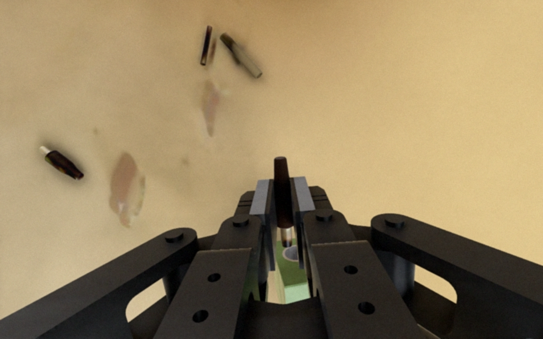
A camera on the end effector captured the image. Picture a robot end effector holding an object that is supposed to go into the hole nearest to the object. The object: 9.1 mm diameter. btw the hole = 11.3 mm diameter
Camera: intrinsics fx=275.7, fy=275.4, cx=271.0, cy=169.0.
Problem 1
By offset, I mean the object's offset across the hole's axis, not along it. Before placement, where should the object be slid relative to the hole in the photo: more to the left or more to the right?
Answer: It should be slid more to the right.
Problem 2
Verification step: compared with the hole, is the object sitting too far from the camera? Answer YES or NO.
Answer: NO
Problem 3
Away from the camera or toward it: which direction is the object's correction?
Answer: Away from the camera.
